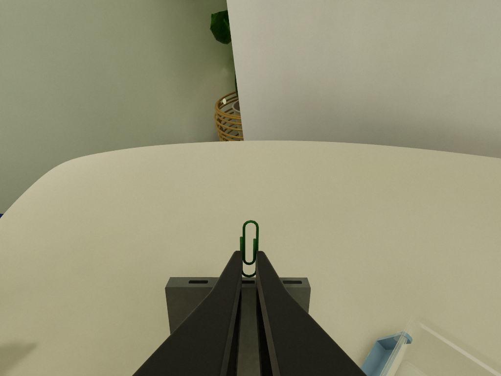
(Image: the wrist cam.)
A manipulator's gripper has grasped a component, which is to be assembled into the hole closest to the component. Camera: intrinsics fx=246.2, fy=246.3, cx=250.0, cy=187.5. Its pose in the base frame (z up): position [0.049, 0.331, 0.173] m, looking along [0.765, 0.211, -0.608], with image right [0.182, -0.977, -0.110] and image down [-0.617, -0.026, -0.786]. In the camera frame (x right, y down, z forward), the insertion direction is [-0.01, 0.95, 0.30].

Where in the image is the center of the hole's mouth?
x=245, y=282
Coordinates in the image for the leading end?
x=249, y=277
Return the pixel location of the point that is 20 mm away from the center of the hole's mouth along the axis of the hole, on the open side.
x=245, y=245
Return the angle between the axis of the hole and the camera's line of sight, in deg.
51 deg
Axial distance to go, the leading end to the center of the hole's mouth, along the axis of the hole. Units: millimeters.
5.7 mm
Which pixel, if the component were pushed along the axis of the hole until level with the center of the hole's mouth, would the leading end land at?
x=249, y=287
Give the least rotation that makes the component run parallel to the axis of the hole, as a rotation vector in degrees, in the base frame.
[0, 2, 0]
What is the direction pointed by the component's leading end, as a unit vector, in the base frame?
[-0.32, 0.05, -0.95]
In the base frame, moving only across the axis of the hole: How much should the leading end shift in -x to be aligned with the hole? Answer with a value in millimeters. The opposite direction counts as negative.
-3.2
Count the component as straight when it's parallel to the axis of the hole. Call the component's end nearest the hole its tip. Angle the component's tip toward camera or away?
toward
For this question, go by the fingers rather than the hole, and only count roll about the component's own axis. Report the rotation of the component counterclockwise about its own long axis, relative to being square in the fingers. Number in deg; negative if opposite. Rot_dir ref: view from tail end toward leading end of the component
1
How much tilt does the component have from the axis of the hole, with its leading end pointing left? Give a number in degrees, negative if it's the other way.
0
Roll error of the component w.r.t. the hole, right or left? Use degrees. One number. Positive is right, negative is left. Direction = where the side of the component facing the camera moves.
1
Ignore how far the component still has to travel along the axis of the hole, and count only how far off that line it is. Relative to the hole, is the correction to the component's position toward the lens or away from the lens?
Away from the lens
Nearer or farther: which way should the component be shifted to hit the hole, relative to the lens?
Farther
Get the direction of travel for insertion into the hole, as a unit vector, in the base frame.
[-0.36, 0.05, -0.93]
